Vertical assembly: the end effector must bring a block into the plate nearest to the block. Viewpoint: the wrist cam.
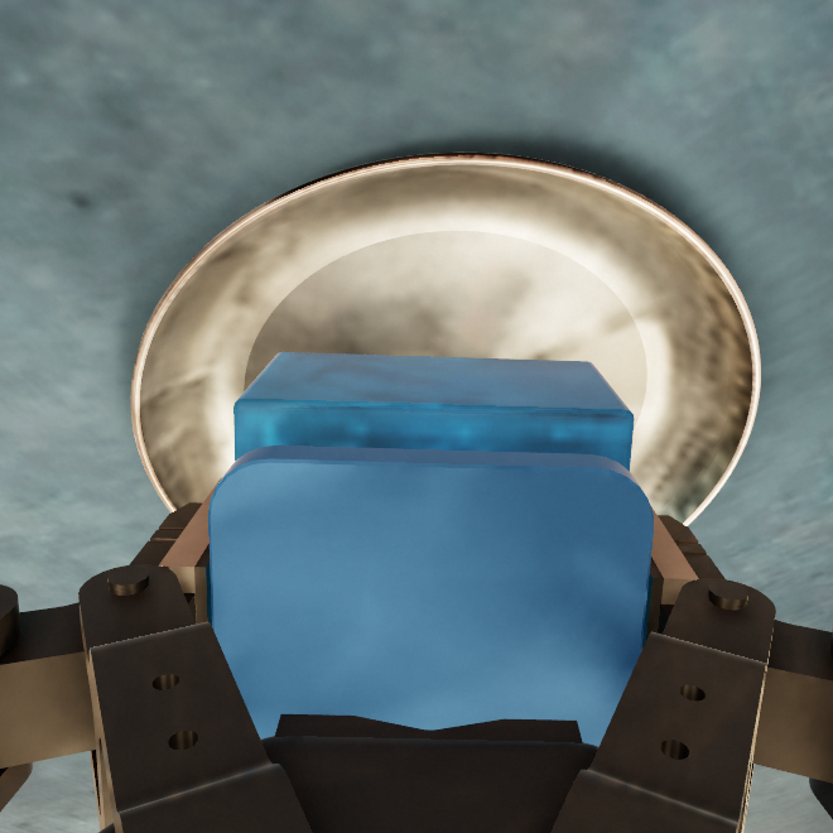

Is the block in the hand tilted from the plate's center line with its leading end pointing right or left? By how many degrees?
right, 1°

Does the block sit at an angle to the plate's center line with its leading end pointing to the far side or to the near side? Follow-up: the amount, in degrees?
far side, 26°

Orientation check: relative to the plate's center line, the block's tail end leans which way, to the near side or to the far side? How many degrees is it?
near side, 26°

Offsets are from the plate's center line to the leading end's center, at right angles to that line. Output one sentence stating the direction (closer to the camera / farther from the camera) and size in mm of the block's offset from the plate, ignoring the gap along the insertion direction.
The block is 1.0 mm closer to the camera.

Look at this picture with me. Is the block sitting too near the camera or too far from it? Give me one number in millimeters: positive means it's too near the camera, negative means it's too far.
+1.0 mm
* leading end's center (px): (430, 503)
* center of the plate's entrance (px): (451, 443)
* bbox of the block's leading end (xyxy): [275, 350, 594, 643]
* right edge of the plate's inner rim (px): (748, 419)
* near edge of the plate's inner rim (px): (433, 165)
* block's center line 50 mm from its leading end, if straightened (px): (446, 747)
